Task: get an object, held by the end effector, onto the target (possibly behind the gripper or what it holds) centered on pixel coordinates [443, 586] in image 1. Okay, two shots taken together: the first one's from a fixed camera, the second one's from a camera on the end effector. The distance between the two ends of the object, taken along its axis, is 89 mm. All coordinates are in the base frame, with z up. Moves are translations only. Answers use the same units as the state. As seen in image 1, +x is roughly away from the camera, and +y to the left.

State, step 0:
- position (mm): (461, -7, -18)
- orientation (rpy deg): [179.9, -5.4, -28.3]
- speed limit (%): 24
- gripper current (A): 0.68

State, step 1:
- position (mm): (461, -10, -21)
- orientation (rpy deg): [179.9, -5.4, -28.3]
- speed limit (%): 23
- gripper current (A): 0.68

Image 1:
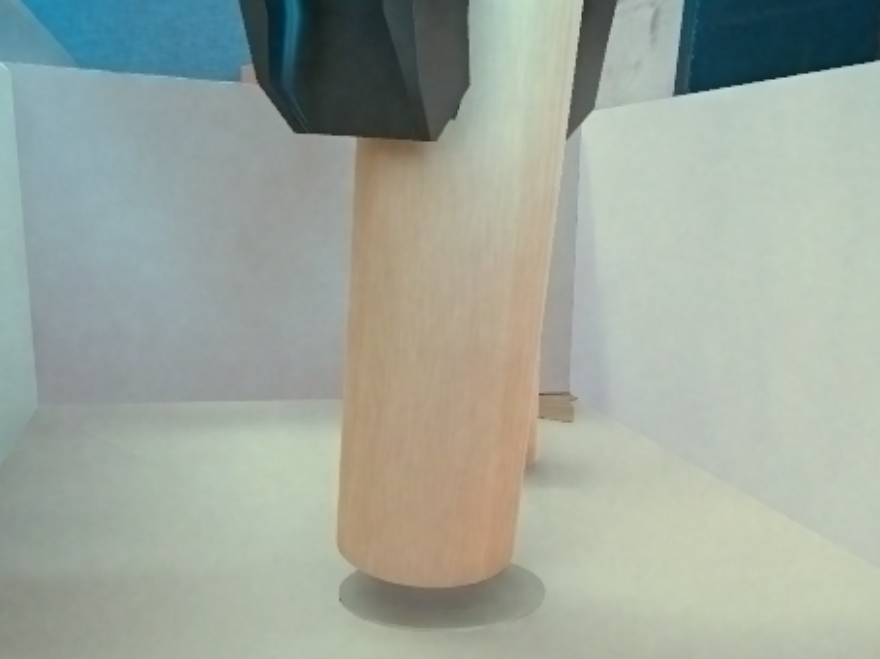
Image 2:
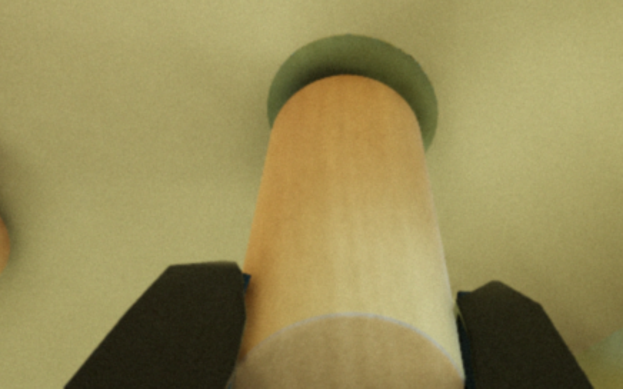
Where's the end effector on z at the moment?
-21 mm
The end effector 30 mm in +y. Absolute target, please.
(461, 20, -21)
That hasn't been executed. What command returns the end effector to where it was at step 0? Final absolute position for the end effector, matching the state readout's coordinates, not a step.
(461, -7, -18)
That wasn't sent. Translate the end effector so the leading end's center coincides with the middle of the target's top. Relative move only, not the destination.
(-2, -3, -7)
